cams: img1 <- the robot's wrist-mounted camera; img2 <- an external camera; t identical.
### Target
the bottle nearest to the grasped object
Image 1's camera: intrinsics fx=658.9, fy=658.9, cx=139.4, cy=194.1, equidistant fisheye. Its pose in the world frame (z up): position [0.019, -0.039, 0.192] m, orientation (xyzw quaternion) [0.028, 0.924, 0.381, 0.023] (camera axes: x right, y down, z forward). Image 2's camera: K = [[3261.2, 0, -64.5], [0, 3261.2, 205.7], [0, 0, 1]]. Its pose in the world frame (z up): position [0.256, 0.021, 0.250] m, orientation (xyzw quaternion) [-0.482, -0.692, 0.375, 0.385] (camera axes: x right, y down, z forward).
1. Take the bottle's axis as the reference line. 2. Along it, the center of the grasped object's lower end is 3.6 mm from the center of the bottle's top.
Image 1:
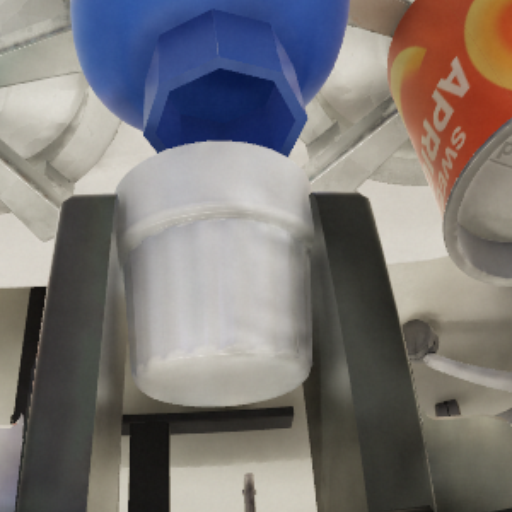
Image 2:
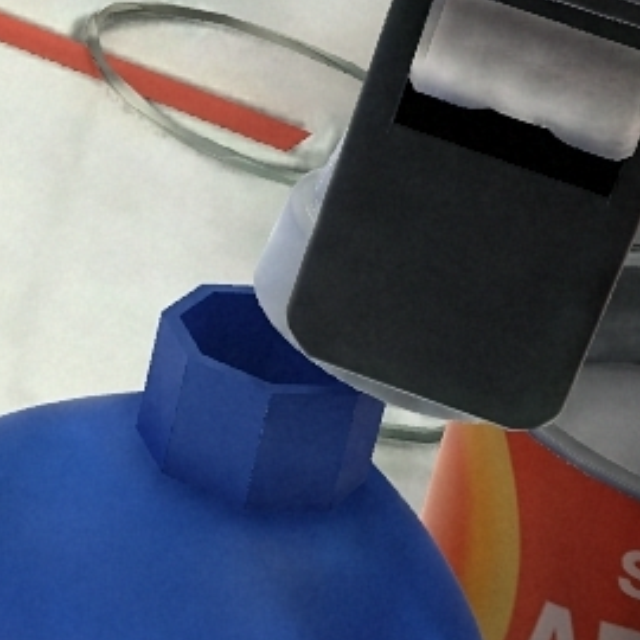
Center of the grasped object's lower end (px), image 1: [212, 201]
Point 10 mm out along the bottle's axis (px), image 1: [233, 186]
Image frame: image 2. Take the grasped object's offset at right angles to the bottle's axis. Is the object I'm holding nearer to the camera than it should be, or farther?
It's nearer than it should be.
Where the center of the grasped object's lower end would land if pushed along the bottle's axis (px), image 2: [381, 374]
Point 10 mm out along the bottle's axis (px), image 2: [306, 229]
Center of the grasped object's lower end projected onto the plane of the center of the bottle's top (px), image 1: [211, 181]
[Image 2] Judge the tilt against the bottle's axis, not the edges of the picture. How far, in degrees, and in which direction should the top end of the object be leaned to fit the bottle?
10° to the left
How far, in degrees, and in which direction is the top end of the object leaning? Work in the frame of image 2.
10° to the right
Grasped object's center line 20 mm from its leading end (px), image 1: [220, 353]
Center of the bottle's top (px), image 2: [279, 337]
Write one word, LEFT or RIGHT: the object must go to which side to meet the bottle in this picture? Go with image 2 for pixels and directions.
LEFT
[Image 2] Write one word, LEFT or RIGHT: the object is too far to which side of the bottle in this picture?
RIGHT
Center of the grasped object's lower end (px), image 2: [391, 335]
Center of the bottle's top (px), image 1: [226, 127]
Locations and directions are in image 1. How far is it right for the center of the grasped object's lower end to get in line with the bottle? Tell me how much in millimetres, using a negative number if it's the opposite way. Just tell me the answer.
2.5
